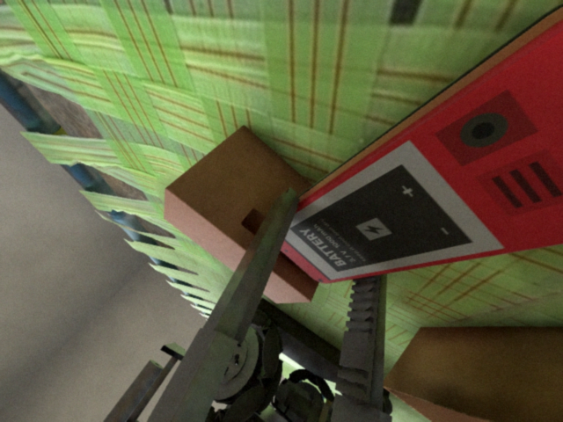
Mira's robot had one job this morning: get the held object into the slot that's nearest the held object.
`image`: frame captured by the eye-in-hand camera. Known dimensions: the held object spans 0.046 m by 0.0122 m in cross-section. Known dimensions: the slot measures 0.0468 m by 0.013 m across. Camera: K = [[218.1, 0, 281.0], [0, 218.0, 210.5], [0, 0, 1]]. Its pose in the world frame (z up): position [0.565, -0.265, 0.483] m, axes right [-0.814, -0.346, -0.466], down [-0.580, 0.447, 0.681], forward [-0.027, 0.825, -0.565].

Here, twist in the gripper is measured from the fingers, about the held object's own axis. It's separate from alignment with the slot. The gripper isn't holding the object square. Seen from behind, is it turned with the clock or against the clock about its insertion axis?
It's turned with the clock.
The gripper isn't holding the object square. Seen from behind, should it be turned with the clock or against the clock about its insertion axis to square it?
It should be turned against the clock.
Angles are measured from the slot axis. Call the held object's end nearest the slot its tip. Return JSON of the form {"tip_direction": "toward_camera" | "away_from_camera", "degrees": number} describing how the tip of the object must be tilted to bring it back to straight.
{"tip_direction": "away_from_camera", "degrees": 4}
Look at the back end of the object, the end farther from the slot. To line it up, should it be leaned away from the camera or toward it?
Toward it
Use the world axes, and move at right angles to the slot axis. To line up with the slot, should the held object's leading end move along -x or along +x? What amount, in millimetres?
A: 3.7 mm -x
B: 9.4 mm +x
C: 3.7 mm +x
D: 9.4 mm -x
B
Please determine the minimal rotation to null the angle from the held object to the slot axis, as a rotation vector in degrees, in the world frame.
[-3, 0, 3]
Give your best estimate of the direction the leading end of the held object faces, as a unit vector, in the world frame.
[0.18, 0.98, 0.05]
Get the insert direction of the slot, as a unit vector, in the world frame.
[0.14, 0.99, 0.00]
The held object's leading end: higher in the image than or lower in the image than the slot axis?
lower
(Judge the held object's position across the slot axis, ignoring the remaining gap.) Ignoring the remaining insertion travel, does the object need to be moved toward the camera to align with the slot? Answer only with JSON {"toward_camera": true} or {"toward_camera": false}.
{"toward_camera": true}
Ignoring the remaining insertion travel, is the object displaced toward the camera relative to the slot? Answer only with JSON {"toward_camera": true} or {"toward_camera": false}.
{"toward_camera": false}
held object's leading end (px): (294, 251)
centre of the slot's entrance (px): (279, 241)
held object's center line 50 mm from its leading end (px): (368, 221)
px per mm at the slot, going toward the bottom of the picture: 1.8
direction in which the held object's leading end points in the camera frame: [-0.51, 0.37, 0.78]
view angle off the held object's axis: 37 degrees
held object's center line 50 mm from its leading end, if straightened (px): (362, 222)
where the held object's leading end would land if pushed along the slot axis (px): (292, 252)
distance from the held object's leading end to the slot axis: 9.5 mm
